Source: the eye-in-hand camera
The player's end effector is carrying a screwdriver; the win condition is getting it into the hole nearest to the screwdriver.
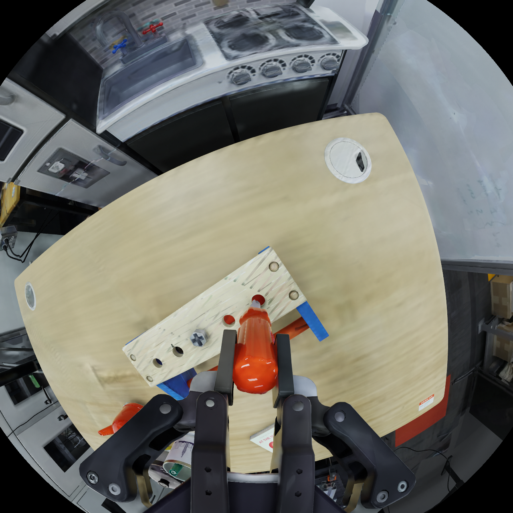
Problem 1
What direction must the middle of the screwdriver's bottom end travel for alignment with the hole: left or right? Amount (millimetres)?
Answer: 3.1 mm right
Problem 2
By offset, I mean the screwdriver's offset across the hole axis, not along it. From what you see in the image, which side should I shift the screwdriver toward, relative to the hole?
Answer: The right
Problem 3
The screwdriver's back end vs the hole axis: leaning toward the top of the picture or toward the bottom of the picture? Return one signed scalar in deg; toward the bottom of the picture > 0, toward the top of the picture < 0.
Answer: +3
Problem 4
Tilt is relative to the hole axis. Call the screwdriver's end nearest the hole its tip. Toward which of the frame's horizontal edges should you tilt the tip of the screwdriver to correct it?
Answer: Toward the bottom edge
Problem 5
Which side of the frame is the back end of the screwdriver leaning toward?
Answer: Right
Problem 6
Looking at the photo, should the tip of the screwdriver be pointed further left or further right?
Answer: It should be pointed further right.
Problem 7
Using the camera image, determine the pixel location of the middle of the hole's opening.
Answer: [258, 301]
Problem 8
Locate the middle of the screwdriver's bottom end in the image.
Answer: [255, 301]
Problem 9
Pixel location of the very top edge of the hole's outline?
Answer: [258, 294]
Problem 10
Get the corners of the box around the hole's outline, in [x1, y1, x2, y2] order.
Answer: [251, 294, 265, 307]
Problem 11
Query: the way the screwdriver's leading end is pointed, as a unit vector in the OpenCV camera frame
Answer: [-0.01, -0.07, 1.00]
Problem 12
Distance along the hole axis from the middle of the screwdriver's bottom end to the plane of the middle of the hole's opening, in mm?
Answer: Unclear from nearly end-on: roughly 0 to 17 mm. A side view would help.
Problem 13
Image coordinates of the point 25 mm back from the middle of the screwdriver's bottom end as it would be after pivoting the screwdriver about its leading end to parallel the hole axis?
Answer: [253, 307]
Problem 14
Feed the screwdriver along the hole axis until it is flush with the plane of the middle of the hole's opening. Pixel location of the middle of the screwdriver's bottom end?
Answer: [255, 301]
